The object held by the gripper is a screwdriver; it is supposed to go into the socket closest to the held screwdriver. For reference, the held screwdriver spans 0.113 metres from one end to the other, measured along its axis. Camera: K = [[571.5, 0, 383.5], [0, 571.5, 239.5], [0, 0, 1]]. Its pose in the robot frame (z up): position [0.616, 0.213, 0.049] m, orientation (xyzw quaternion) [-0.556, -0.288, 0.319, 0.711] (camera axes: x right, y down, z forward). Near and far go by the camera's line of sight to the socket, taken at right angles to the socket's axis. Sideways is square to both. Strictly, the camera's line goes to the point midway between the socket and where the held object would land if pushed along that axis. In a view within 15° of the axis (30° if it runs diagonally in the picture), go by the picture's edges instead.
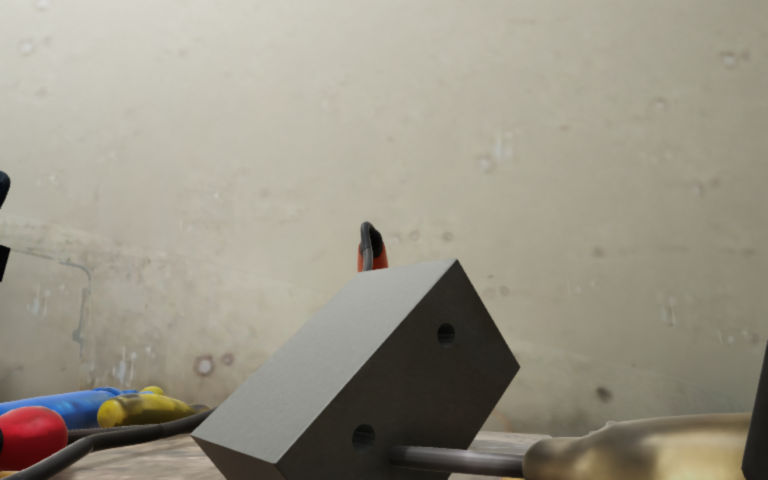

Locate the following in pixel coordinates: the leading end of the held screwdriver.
(392, 455)

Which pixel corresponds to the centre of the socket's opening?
(363, 438)

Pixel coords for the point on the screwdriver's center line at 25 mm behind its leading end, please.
(479, 463)

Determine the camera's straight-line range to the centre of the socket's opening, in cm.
13.6 cm

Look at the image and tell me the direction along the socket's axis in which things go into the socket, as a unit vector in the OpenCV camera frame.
[-0.63, 0.13, 0.77]

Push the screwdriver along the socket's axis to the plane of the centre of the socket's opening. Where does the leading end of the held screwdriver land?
(390, 455)

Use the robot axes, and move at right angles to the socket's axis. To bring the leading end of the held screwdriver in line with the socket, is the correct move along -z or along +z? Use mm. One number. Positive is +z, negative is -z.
4.0

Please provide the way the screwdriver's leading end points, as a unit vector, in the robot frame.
[-0.99, -0.07, -0.09]

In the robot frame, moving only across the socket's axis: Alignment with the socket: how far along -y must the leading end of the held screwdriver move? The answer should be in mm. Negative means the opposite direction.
8.0

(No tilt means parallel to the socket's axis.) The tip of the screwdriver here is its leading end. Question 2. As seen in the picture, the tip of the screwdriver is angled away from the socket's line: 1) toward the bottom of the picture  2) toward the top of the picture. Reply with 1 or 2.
1

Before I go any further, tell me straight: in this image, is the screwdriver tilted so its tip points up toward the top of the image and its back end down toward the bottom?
No

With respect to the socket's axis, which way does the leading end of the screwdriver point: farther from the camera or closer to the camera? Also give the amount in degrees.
3° closer

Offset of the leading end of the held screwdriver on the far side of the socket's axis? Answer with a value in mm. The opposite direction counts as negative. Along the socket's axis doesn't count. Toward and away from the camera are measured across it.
8.7
